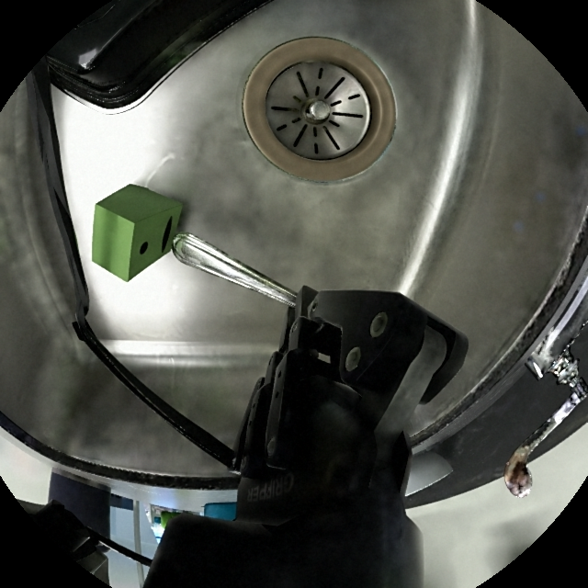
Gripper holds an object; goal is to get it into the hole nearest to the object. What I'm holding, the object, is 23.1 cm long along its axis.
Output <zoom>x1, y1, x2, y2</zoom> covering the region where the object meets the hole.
<zoom>130, 200, 250, 320</zoom>
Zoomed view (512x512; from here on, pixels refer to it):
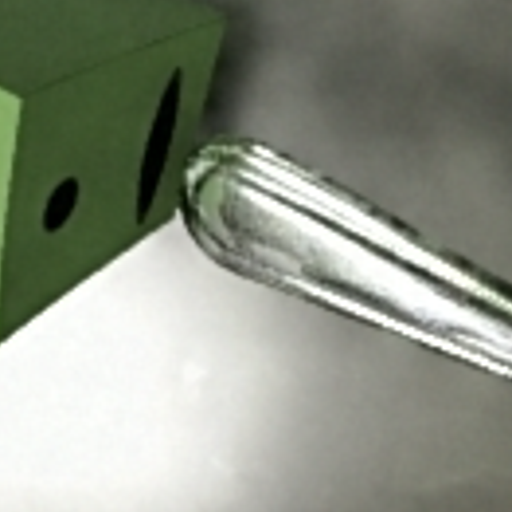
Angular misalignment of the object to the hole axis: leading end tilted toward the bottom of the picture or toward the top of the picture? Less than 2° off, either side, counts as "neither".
neither
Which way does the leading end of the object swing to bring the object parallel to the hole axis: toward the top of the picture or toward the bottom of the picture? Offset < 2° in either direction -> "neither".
neither
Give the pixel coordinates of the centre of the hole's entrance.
(157, 148)
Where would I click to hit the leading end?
(182, 175)
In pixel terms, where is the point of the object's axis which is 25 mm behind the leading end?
(317, 242)
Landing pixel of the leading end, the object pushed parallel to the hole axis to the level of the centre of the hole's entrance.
(151, 160)
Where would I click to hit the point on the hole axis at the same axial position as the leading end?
(187, 163)
